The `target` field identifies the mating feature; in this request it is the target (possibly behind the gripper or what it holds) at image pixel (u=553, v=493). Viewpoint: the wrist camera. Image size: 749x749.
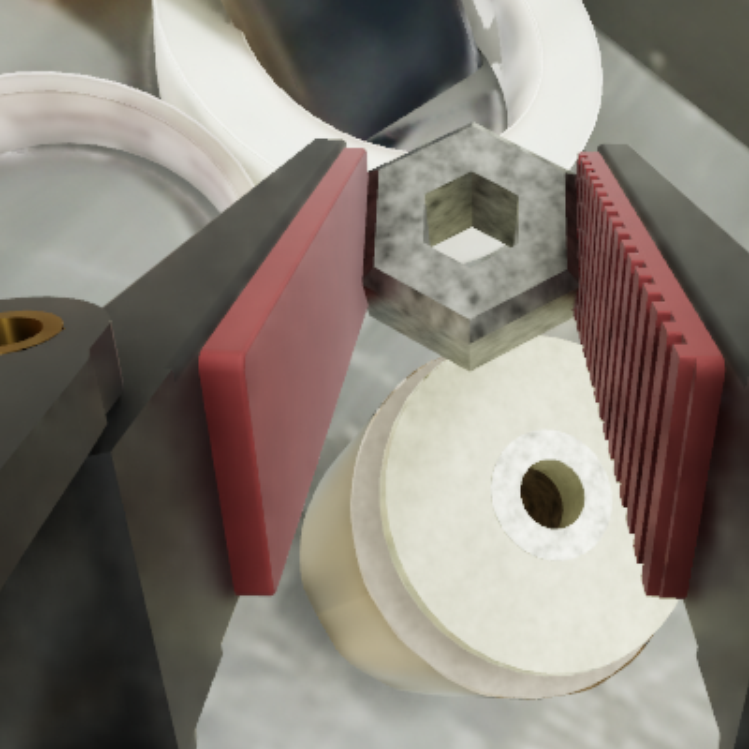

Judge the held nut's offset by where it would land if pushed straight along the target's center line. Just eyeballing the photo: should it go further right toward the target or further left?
It should go further right.
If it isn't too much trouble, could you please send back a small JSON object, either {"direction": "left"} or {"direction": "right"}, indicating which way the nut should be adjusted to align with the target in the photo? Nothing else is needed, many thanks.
{"direction": "right"}
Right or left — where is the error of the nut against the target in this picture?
Left
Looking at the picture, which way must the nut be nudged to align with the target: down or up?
Down
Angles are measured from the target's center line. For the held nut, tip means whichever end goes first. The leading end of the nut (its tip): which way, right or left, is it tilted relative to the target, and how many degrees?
Right, 20°
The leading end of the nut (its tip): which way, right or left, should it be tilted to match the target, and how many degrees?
Left, 20°
